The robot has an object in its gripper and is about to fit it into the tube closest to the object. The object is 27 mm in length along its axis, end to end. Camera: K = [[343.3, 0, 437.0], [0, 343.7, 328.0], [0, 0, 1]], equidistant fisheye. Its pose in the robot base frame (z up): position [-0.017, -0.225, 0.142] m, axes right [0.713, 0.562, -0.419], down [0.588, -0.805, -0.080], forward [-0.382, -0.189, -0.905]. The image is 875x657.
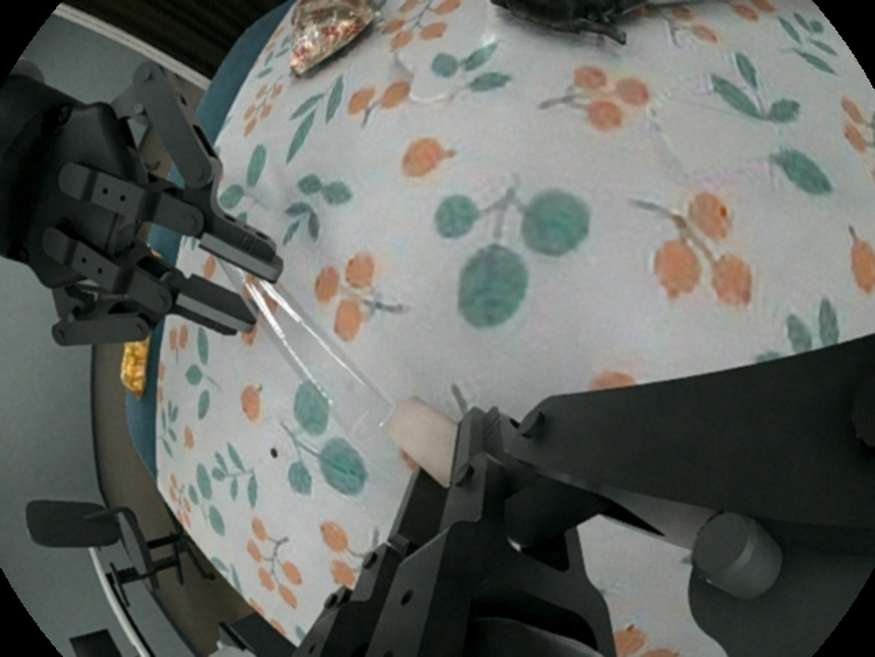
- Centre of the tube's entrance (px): x=373, y=422
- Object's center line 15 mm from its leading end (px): x=435, y=442
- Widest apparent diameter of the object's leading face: 48 px
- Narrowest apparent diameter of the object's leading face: 14 px
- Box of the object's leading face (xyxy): [384, 394, 416, 432]
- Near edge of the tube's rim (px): x=366, y=415
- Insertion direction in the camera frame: [-0.71, -0.59, 0.38]
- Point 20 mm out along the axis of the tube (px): x=415, y=464
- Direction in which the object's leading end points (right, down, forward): [-0.77, -0.53, 0.36]
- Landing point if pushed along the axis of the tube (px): x=391, y=404
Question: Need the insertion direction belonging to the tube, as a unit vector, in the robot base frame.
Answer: [-1.00, 0.00, 0.00]
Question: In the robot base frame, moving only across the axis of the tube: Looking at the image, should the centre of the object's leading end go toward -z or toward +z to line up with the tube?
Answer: +z
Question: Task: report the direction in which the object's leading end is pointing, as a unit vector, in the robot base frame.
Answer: [-1.00, -0.08, 0.04]
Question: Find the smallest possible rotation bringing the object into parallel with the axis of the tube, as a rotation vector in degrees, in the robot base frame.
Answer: [0, -3, -5]
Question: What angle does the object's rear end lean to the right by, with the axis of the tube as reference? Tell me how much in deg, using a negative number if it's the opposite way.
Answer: 5
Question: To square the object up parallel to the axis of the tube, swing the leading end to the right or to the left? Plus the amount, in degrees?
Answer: Right, 5°
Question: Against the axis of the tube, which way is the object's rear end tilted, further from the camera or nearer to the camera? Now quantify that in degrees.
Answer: 0°
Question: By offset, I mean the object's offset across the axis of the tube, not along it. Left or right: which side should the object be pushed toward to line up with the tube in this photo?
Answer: left
